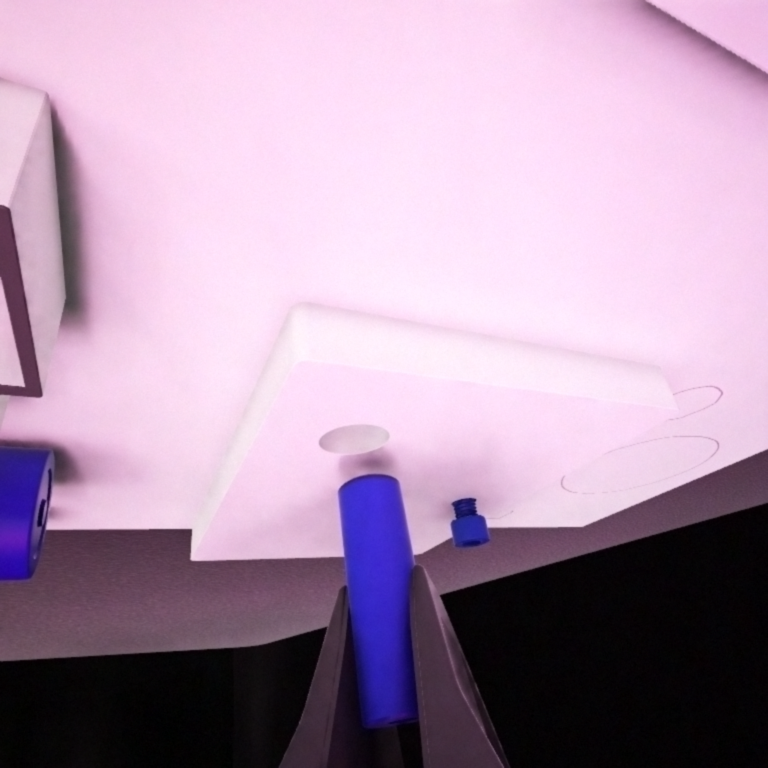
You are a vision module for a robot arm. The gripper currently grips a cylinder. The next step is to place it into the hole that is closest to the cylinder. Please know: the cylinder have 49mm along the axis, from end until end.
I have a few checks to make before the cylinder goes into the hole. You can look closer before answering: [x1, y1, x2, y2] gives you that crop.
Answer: [170, 310, 580, 720]
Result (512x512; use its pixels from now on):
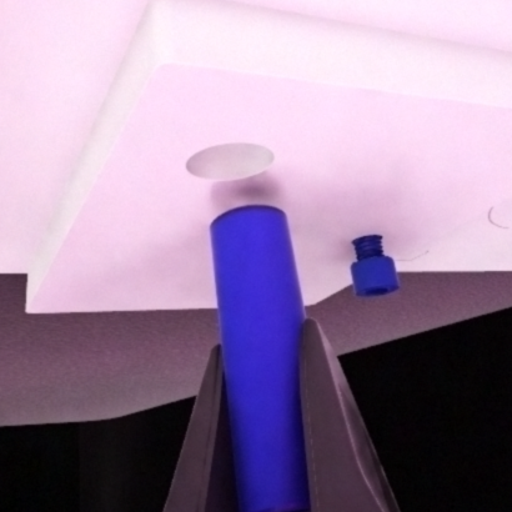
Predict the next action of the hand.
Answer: Tilt the cylinder's tail end 8° away from the viewer, pivoting on its leading end. Shift the cylinder 2.2 mm to the left and 6.9 mm toward the viewer. Then push it straight in.
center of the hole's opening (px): (230, 163)
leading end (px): (248, 222)
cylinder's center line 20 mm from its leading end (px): (263, 323)
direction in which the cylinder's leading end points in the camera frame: [-0.15, -0.78, 0.61]
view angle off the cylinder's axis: 64°
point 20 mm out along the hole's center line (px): (241, 264)
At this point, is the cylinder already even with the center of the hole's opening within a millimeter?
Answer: no
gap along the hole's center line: 10.0 mm
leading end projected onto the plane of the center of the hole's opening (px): (242, 175)
